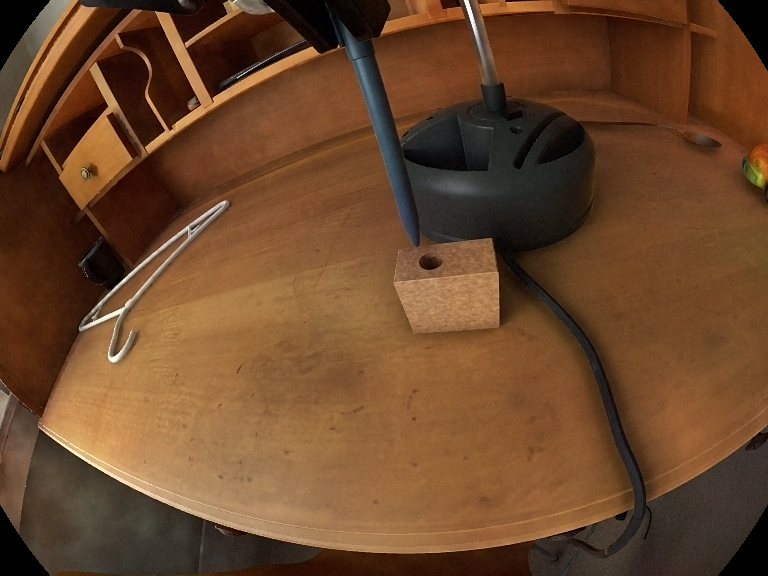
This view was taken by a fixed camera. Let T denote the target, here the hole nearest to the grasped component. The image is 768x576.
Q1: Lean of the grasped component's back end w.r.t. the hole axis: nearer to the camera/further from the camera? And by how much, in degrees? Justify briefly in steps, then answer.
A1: If it were straight, the grasped component would be seen about 51° from end-on
It's seen about 51° from end-on
Its back end leans 51 - 51 = 0°
So: 0 degrees

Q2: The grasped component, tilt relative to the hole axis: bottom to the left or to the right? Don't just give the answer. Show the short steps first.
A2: Bottom at x=417, y=246
50 mm back along its center line: x=392, y=154
If it were straight, that would be at x=388, y=156
The difference has a component of 4.1 px to the right
At about 2.45 px/mm, that's 4.1 / 2.45 = 1.7 mm
Its back end leans asin(1.7 / 50) = 2° that way, so its bottom points to the left
So: Left

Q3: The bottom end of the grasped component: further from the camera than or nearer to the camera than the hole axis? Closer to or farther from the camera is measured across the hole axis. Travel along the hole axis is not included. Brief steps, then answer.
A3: Bottom at x=417, y=246, hole at x=431, y=260
Gap along the axis ≈ 2.9 mm
Pushed straight in, it lands at x=418, y=250
Its miss has a component of 13.3 px further from the camera
Scale that way ≈ 1.32 px/mm
Offset = 13.3 / 1.32 = 10.1 mm
So: Further

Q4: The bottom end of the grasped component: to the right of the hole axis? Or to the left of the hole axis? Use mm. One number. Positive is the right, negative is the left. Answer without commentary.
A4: -4.6

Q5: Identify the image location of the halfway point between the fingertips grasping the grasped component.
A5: x=356, y=29

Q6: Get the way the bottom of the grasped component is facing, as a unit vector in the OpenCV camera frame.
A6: [0.26, 0.67, 0.70]
